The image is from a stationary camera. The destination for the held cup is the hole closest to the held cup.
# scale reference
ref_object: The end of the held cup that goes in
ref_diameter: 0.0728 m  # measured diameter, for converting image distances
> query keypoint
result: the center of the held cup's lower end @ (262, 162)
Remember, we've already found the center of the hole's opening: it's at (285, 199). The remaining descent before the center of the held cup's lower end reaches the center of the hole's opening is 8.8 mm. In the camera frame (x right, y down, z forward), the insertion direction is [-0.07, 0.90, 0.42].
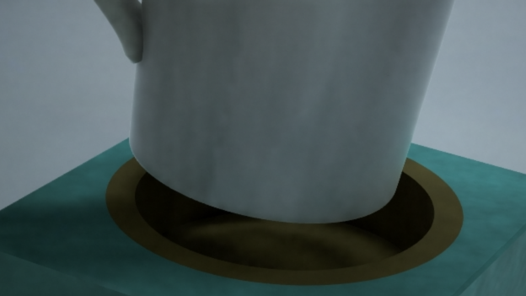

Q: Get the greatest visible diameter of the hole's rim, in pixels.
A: 299
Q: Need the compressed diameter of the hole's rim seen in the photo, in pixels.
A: 129
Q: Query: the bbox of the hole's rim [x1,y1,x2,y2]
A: [135, 139, 433, 270]
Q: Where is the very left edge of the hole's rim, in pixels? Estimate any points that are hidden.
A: (135, 189)
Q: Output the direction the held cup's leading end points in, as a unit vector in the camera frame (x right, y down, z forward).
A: [-0.19, 0.90, 0.40]
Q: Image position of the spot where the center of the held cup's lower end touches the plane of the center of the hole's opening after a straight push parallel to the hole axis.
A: (260, 193)
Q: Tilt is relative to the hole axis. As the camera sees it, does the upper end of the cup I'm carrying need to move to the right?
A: No
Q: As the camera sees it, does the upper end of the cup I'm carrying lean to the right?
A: Yes
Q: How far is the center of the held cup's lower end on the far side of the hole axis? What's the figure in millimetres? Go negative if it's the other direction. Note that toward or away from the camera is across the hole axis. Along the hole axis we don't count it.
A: 3
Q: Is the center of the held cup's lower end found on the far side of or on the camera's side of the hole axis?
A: Far side
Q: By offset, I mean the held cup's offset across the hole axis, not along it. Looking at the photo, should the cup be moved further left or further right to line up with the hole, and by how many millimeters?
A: Further right, 6 mm
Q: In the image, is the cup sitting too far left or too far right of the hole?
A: Left
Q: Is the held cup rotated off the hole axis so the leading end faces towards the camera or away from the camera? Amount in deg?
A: 1° towards
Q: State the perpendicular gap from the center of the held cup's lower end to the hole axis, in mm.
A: 7
